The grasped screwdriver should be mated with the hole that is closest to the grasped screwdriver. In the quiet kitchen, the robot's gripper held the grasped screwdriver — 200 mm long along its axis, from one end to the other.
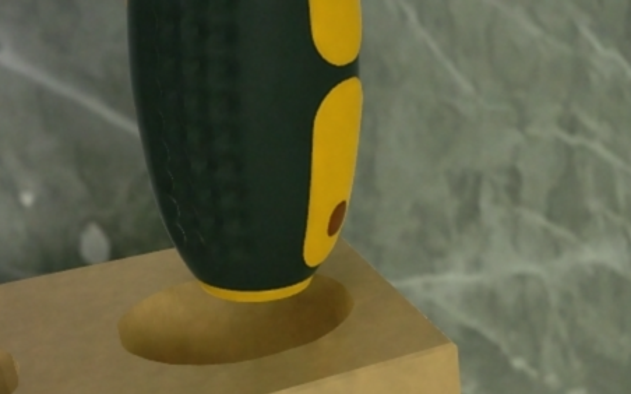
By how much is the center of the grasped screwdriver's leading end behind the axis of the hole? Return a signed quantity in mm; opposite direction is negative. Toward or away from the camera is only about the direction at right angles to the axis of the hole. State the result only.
+2.2
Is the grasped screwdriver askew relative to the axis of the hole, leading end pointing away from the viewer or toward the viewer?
away
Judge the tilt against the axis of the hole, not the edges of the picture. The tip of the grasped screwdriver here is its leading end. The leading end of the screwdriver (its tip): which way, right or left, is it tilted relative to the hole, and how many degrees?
Left, 7°
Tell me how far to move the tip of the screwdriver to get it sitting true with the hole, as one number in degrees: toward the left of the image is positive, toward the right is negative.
-7°
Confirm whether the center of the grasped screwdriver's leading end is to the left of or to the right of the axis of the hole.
right
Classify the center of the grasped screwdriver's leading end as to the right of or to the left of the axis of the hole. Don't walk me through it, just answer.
right
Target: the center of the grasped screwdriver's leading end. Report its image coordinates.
[256, 281]
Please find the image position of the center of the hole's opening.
[237, 312]
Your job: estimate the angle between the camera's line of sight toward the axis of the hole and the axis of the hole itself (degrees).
65
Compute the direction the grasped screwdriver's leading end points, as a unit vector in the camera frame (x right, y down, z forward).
[-0.10, 0.87, 0.49]
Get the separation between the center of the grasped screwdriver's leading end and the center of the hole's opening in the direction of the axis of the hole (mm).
3.9
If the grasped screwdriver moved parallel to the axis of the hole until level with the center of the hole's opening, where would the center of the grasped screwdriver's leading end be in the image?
[260, 303]
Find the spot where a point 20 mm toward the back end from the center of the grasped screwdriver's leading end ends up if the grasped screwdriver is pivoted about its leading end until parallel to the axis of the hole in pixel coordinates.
[235, 162]
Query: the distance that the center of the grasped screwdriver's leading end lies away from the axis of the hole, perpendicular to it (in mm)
4.3
